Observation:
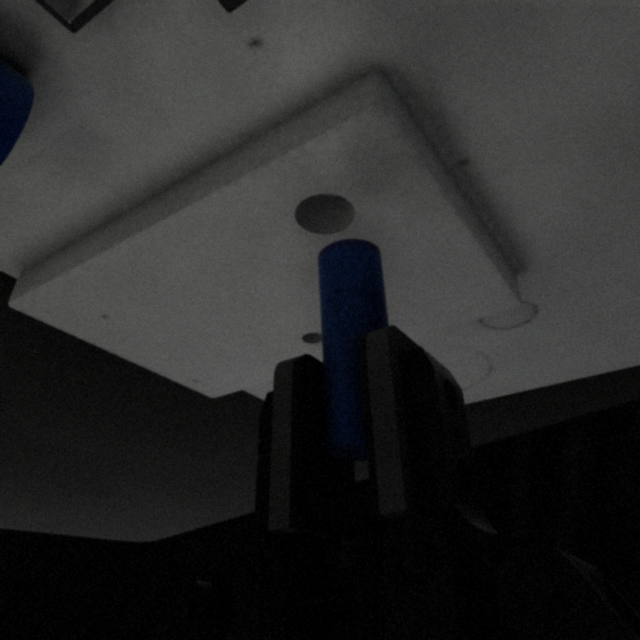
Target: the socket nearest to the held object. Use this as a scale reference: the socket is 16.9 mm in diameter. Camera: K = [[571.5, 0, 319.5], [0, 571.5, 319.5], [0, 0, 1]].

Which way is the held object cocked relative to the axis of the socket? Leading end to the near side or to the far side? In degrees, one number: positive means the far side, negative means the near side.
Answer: -1

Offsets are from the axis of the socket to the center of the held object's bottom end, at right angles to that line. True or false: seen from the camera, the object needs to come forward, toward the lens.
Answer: False

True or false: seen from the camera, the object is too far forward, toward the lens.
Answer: True
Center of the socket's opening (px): (325, 215)
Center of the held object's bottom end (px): (349, 255)
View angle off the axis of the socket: 50°
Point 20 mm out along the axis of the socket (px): (326, 274)
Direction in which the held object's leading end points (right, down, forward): [-0.04, -0.87, 0.49]
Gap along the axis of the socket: 18 mm
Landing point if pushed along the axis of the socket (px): (346, 200)
